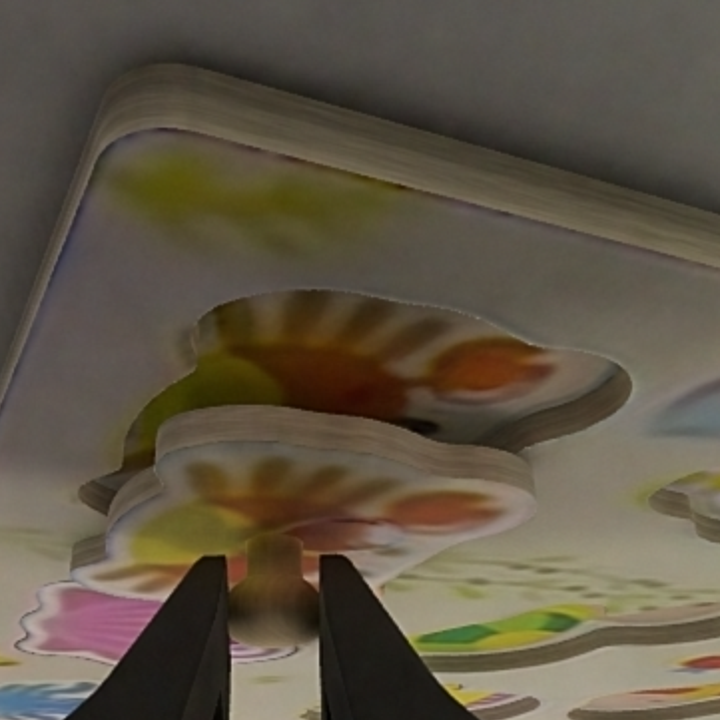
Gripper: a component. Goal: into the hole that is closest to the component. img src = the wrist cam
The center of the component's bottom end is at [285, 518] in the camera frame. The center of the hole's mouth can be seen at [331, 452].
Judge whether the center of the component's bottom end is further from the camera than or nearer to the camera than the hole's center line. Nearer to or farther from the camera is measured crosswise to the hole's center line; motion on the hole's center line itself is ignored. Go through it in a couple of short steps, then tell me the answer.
Leading end at [285, 518], hole at [331, 452]
Gap along the axis ≈ 0.9 mm
Pushed straight in, it lands at [285, 510]
Its miss has a component of 57.5 px further from the camera
Scale that way ≈ 3.24 px/mm
Offset = 57.5 / 3.24 = 17.7 mm
Answer: Further
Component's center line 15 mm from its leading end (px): [284, 643]
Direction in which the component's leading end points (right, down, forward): [0.00, -0.87, 0.49]
